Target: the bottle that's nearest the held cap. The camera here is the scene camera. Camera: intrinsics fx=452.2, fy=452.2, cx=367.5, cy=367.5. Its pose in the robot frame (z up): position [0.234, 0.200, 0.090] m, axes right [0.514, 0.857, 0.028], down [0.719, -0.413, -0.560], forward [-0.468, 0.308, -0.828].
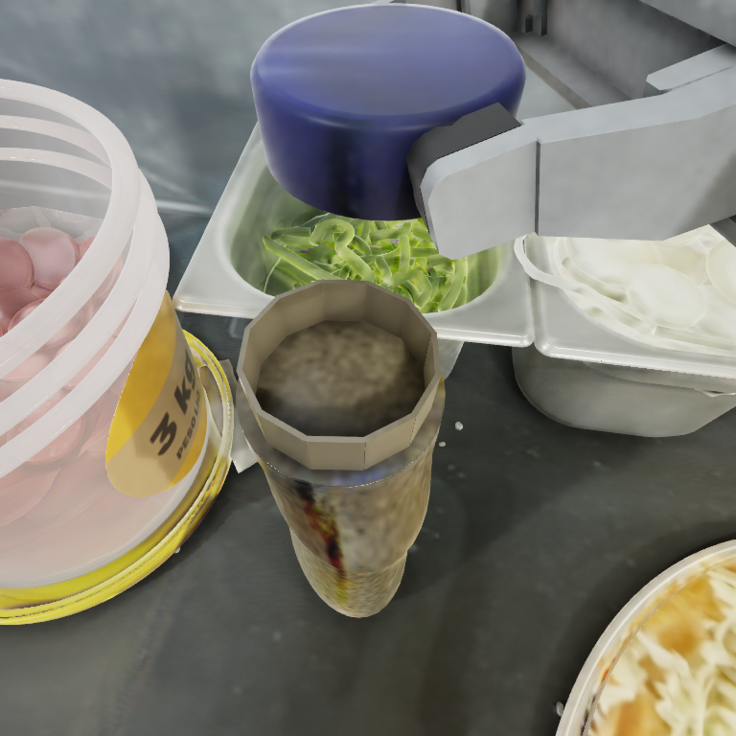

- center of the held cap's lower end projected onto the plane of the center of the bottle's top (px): [379, 247]
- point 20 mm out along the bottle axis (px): [337, 295]
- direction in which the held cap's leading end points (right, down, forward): [0.02, 0.56, 0.83]
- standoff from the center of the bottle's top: 31 mm
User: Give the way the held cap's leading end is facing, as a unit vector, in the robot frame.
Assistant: [0.02, 0.04, -1.00]
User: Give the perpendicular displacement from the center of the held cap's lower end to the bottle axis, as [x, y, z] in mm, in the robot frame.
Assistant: [27.5, -28.6, 0.0]
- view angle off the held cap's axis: 60°
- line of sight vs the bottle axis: 36°
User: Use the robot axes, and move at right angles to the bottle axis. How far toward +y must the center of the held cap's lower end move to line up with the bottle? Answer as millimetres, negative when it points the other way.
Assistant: -29
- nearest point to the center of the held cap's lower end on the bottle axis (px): [336, 256]
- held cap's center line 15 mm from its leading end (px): [386, 79]
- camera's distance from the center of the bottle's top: 11.3 cm
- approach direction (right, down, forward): [-0.03, 0.56, 0.83]
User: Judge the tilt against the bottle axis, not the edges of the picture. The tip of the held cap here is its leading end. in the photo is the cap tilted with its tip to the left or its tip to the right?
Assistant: right
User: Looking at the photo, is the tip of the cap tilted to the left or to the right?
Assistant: To the right.
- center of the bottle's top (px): [340, 351]
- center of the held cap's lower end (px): [385, 147]
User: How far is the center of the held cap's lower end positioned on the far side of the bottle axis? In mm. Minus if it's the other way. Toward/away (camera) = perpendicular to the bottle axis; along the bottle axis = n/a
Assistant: 38
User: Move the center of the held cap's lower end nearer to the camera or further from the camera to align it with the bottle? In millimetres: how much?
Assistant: nearer, 38 mm
